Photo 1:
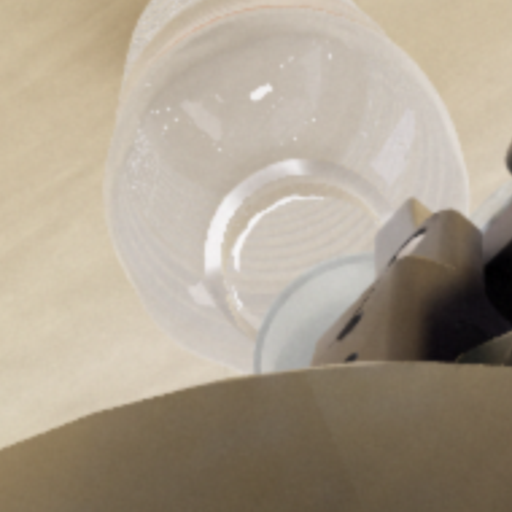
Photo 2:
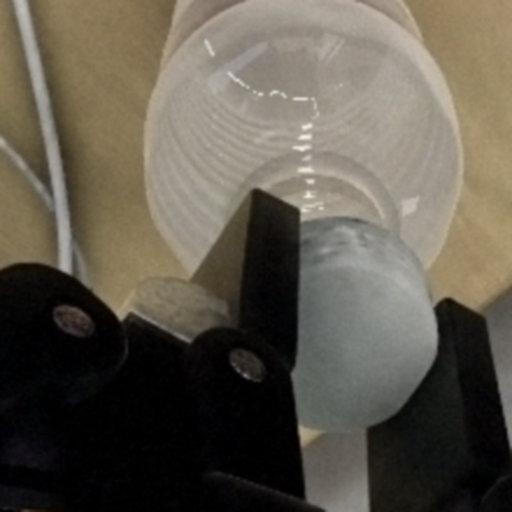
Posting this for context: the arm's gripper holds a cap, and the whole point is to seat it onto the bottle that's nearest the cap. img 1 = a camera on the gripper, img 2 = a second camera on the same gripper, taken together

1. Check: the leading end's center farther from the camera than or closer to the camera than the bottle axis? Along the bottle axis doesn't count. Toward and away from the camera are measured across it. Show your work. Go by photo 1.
Photo 1: leading end at (364, 356), bottle at (307, 265)
Photo 2: leading end at (331, 311), bottle at (312, 245)
Let g be the gap along the axis, d the offset away from photo 1's camera, and s the offset to the right in photo 1
s ≈ 3.5 mm
In photo 1 it looks 13.4 mm out along the axis: 0.3 g + 0.95 d - 0.03 s = 13.4
In photo 2 it looks 9.6 mm out along the axis: 0.39 g - 0.35 d - 0.85 s = 9.6
Solving: g = 35.1 mm, d = 3.1 mm
Final answer: farther
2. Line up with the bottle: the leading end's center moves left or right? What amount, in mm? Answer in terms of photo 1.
left, 3.5 mm
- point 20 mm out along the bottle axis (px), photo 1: (319, 306)
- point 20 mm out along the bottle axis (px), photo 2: (318, 296)
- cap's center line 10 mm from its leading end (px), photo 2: (339, 342)
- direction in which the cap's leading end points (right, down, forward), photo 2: [-0.13, -0.45, 0.89]
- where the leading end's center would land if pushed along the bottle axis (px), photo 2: (320, 219)
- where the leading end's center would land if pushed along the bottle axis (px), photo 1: (336, 277)
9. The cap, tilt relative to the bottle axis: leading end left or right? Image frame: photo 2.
left
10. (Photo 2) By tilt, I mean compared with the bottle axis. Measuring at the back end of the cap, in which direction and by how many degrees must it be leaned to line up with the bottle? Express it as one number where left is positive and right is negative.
+3°
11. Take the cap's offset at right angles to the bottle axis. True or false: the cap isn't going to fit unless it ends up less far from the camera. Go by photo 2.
False
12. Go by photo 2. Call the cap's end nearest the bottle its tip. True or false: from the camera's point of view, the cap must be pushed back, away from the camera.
True
